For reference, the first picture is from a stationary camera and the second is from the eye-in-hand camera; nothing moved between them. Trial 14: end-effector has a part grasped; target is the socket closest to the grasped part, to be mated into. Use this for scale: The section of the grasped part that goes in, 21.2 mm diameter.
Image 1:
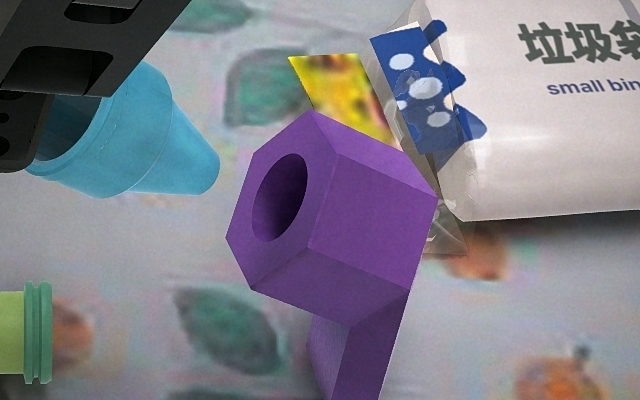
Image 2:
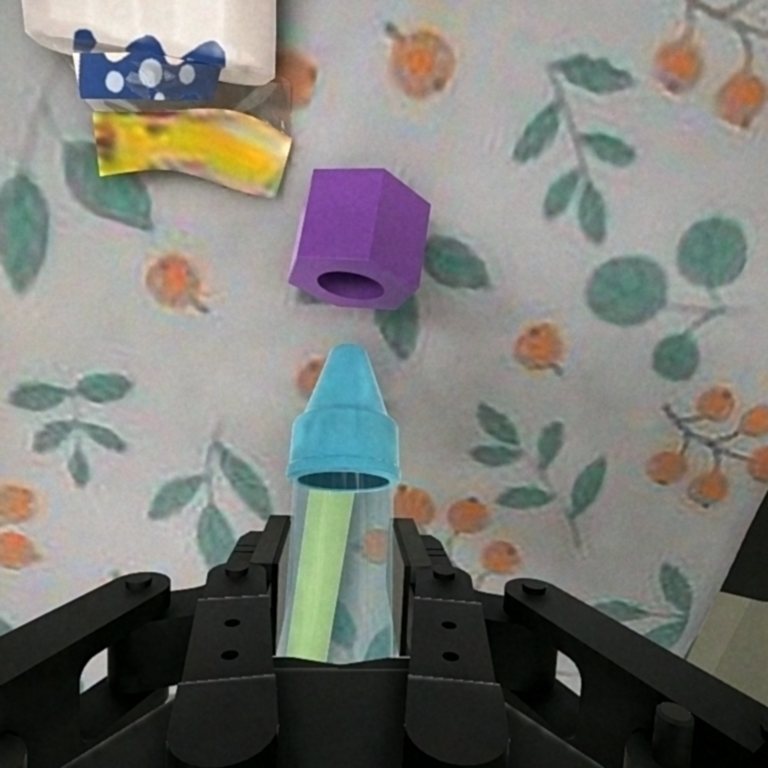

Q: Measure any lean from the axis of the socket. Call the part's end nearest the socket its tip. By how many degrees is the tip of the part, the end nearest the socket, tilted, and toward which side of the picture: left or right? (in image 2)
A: 7° to the left
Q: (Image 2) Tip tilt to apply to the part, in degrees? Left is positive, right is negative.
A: -7°
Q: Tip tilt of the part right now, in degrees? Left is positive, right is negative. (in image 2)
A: +7°
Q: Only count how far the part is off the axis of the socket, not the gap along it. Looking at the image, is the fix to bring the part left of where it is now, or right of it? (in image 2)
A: The fix is to bring it left.
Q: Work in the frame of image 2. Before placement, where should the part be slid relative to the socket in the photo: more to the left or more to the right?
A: It should be slid more to the left.
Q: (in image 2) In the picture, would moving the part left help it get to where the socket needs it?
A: Yes
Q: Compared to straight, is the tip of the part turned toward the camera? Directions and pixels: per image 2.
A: No
